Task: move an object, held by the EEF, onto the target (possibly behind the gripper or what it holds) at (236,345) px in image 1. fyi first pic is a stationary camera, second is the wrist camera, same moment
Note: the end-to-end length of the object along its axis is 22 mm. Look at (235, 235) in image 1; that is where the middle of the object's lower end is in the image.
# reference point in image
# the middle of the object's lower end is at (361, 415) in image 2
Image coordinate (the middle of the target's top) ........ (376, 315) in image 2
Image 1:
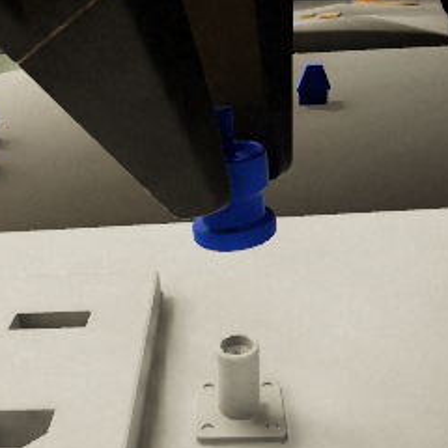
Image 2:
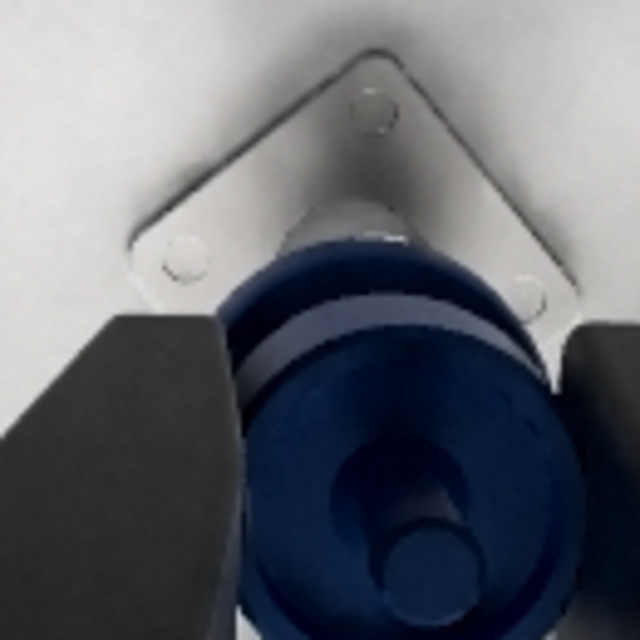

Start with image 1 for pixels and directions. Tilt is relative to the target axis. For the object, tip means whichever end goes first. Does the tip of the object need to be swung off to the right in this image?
No.

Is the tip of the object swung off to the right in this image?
Yes.

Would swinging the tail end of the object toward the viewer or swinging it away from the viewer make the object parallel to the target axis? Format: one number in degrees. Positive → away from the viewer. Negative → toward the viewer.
-1

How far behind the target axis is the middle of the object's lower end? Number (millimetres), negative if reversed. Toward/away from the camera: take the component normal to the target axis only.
2.6

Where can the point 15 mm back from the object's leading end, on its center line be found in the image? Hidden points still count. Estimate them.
(225, 151)

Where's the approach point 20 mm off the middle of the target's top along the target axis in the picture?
(233, 250)

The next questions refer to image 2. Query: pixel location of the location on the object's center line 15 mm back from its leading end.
(405, 516)

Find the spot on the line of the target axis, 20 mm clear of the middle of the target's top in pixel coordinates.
(415, 378)

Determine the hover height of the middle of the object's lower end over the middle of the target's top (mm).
21.7

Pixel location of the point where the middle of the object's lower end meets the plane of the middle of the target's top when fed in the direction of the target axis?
(327, 342)

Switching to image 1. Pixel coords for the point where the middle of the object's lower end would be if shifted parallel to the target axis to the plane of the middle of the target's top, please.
(238, 337)

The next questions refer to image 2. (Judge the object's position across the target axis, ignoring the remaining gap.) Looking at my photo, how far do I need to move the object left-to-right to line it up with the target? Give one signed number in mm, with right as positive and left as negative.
+2.3 mm

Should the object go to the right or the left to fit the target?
It should go to the right.
